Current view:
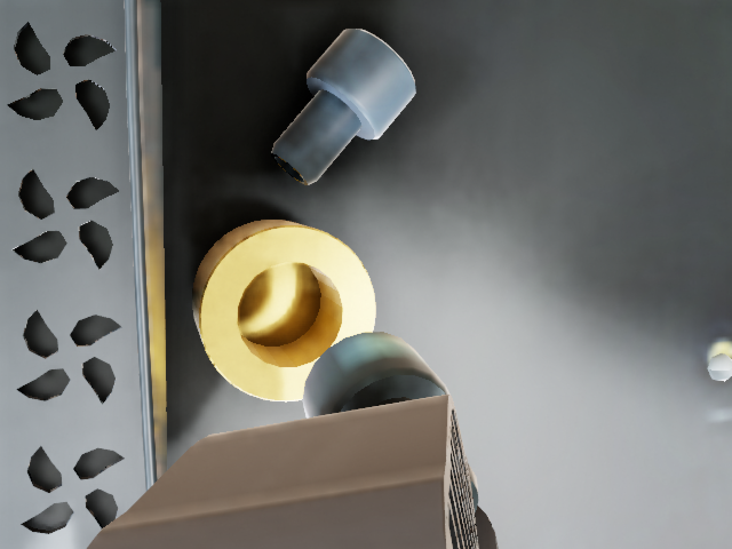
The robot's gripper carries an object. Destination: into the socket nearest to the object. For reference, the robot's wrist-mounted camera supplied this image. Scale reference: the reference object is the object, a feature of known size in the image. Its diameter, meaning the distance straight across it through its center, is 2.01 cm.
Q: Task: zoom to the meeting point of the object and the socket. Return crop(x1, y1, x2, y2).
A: crop(140, 200, 470, 530)
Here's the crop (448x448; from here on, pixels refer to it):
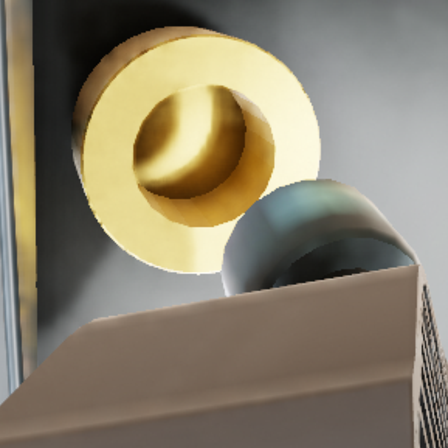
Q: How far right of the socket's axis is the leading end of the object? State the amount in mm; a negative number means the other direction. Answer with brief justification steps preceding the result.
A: Leading end at (303, 254), socket at (205, 156)
Gap along the axis ≈ 30.4 mm
Pushed straight in, it lands at (242, 197)
Its miss has a component of 36.7 px right
Scale that way ≈ 6.68 px/mm
Offset = 36.7 / 6.68 = 5.5 mm
=> 5.5
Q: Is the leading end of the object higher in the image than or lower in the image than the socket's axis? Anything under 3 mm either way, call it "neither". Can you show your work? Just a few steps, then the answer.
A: Leading end at (303, 254), socket at (205, 156)
Gap along the axis ≈ 30.4 mm
Pushed straight in, it lands at (242, 197)
Its miss has a component of 42.9 px down in the image
Scale that way ≈ 6.69 px/mm
Offset = 42.9 / 6.69 = 6.4 mm
=> Lower
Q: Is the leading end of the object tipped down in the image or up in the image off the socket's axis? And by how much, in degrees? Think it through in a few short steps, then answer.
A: Leading end at (303, 254)
10 mm back along its center line: (331, 298)
If it were straight, that would be at (330, 280)
The difference has a component of 18.9 px down in the image
At about 8.9 px/mm, that's 18.9 / 8.9 = 2.1 mm
Its back end leans asin(2.1 / 10) = 12° that way, so its leading end points up in the image
=> Up, 12 degrees
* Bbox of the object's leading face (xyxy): [218, 175, 383, 329]
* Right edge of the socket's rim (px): (276, 152)
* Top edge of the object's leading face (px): (308, 175)
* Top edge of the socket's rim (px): (204, 83)
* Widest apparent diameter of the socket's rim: 146 px
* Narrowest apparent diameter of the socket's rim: 138 px
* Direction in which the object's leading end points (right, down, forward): [-0.31, -0.33, 0.89]
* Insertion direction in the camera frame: [-0.30, -0.13, 0.95]
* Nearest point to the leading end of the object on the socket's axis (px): (257, 204)
